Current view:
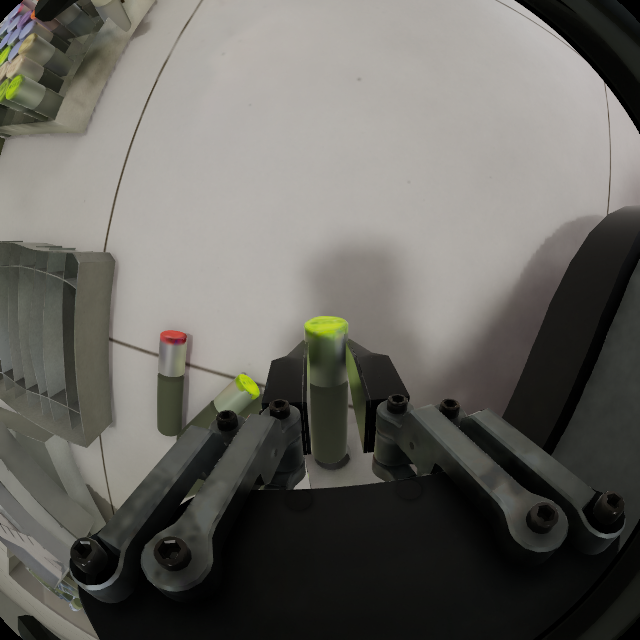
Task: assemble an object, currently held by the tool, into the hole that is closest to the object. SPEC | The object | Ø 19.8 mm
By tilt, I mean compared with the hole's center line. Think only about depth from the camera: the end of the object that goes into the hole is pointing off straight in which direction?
Toward the camera
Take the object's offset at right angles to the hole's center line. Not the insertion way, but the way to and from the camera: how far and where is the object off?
1.3 mm too close to the camera
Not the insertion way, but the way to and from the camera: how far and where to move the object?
1.3 mm farther from the camera
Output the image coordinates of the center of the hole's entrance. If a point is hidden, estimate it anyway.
x=332, y=453
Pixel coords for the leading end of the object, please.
x=329, y=452
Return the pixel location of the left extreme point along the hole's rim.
x=313, y=454
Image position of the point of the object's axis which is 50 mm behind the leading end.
x=327, y=377
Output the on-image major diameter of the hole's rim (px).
38 px
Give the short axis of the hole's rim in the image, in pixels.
32 px
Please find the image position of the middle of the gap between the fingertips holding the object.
x=326, y=344
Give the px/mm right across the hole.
1.7
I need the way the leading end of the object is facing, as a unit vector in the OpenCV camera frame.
[0.03, 0.94, 0.34]
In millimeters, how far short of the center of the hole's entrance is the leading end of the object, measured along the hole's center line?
3.9 mm
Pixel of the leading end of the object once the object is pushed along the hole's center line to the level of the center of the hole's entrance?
x=329, y=455
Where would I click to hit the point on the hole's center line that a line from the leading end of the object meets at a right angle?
x=332, y=450
